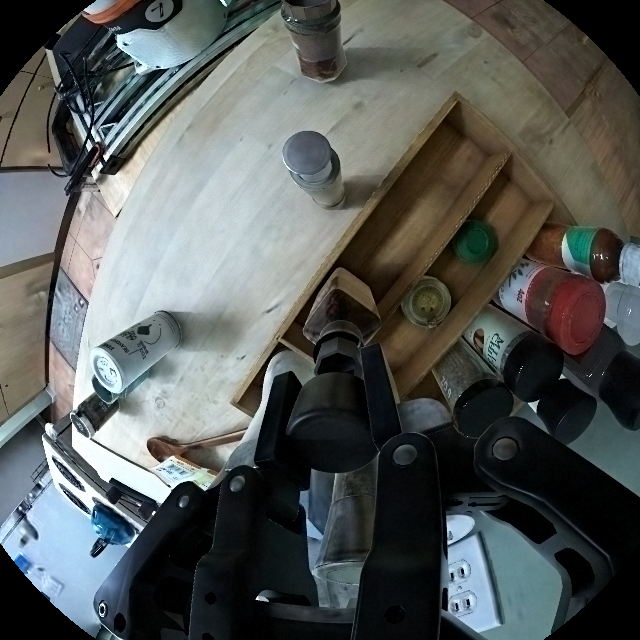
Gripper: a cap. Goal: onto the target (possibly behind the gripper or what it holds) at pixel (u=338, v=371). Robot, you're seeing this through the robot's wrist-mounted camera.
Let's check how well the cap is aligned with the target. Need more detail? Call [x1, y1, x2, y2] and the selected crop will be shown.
[220, 310, 420, 510]
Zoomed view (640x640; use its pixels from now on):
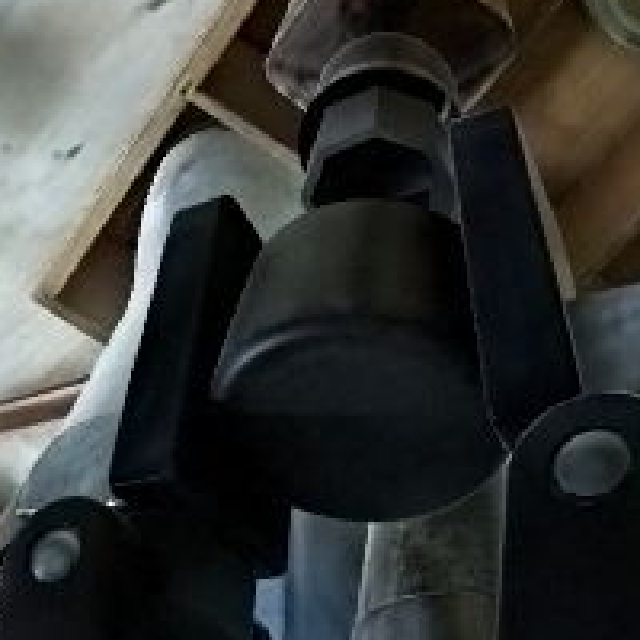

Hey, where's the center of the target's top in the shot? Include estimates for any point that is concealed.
[379, 198]

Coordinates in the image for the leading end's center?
[375, 307]

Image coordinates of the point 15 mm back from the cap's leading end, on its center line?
[365, 410]

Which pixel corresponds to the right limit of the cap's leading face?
[504, 314]

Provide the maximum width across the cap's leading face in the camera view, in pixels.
258 px

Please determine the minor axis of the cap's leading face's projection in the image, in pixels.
198 px

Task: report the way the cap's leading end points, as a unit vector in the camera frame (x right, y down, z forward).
[0.11, -0.35, 0.93]

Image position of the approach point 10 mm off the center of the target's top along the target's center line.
[376, 237]

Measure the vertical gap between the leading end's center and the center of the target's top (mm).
32.2 mm

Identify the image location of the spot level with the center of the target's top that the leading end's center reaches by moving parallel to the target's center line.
[385, 161]

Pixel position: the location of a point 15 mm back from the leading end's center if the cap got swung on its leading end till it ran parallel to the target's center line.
[367, 408]

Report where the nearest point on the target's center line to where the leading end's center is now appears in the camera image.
[367, 349]

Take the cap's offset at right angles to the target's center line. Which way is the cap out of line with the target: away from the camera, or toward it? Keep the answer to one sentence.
It is out of line toward the camera.
